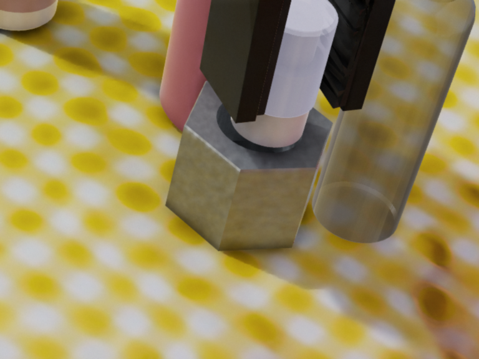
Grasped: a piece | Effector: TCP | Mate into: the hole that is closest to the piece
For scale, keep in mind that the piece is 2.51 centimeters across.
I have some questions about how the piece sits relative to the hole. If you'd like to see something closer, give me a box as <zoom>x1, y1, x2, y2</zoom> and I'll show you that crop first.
<zoom>130, 0, 360, 230</zoom>
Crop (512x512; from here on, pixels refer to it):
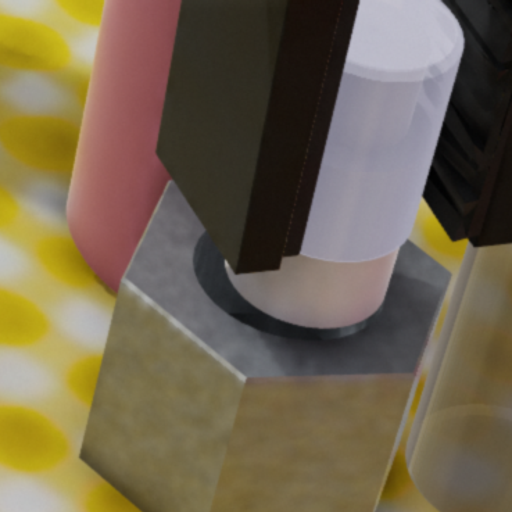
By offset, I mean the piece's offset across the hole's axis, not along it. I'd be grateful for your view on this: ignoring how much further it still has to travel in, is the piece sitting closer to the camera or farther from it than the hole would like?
closer
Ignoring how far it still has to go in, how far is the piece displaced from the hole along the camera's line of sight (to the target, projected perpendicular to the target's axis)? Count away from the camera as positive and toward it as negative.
-2.5 mm
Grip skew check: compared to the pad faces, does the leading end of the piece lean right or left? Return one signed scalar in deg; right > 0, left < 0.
0.6
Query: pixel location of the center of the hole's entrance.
(289, 274)
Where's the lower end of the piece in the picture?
(305, 273)
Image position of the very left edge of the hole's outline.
(194, 248)
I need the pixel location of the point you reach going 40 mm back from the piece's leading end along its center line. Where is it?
(368, 47)
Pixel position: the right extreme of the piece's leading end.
(385, 295)
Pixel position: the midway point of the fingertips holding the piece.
(337, 191)
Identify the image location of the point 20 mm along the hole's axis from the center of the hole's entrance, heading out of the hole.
(320, 164)
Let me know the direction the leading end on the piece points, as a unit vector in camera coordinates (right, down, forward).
[-0.20, 0.73, 0.66]
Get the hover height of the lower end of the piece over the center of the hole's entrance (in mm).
3.0 mm
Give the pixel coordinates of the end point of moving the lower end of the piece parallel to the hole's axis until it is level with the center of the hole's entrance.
(301, 289)
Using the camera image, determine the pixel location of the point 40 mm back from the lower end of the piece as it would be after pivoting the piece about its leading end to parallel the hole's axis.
(369, 46)
